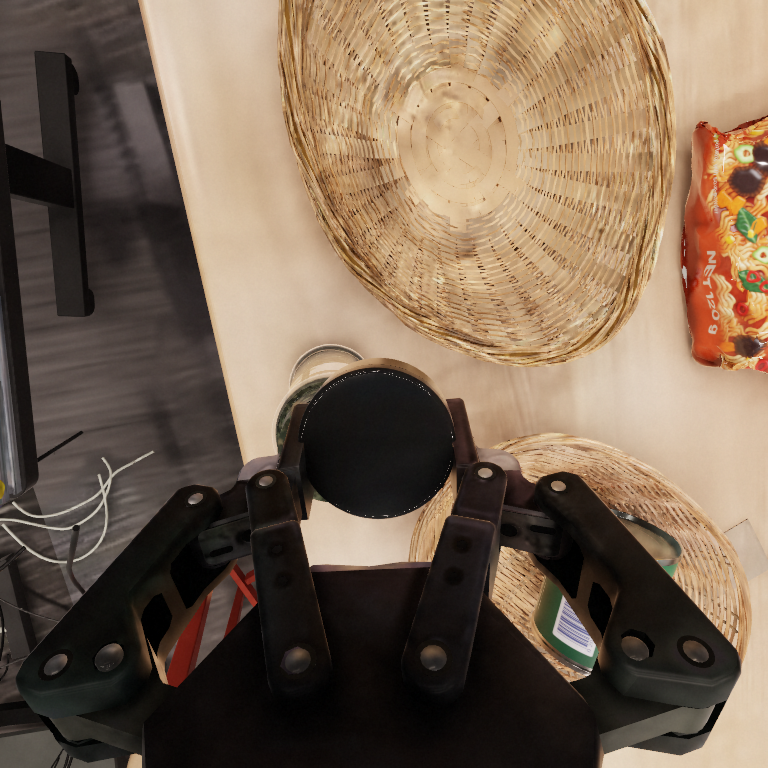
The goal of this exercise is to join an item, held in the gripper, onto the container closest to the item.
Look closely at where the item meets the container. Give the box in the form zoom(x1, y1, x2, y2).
zoom(240, 250, 580, 590)
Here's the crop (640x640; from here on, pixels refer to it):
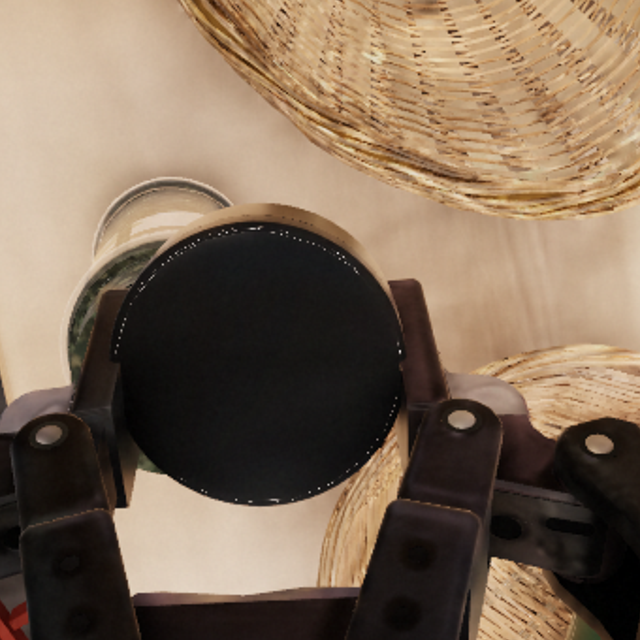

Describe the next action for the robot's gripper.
Tilt the item's tail end 9 degrees right, pivoting on its leading end. Move the item 17.3 mm left and 8.5 mm away from the camera. Then slide it straight on.

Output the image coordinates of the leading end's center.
(263, 336)

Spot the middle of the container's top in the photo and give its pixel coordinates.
(177, 376)

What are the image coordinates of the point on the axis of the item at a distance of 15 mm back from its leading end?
(258, 361)

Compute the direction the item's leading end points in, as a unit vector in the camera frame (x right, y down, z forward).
[0.05, -0.20, 0.98]

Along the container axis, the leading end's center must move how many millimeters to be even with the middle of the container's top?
11.5 mm

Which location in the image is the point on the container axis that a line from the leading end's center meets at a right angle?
(178, 396)

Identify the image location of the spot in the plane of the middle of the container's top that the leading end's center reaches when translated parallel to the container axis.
(257, 319)

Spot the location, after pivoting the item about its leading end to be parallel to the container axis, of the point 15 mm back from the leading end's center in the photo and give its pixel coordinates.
(271, 361)
